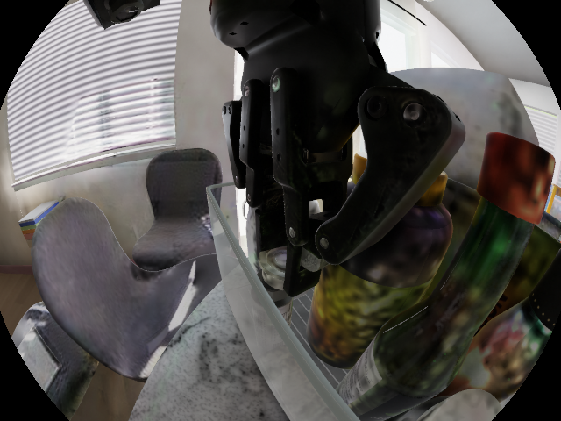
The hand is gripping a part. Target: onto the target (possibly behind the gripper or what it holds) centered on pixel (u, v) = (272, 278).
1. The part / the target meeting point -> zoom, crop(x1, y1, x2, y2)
crop(230, 210, 350, 330)
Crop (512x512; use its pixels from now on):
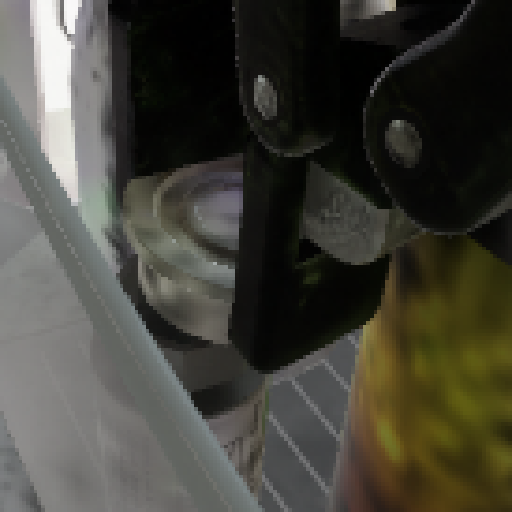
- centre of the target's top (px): (184, 293)
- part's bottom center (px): (235, 281)
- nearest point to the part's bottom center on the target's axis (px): (184, 283)
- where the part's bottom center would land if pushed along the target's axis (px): (234, 291)
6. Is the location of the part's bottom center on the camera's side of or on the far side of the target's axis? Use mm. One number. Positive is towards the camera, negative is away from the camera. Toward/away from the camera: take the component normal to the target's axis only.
-1
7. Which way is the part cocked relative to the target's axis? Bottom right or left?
left
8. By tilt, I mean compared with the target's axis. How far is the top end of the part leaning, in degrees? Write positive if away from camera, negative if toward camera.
+3°
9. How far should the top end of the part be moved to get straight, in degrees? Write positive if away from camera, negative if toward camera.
-3°
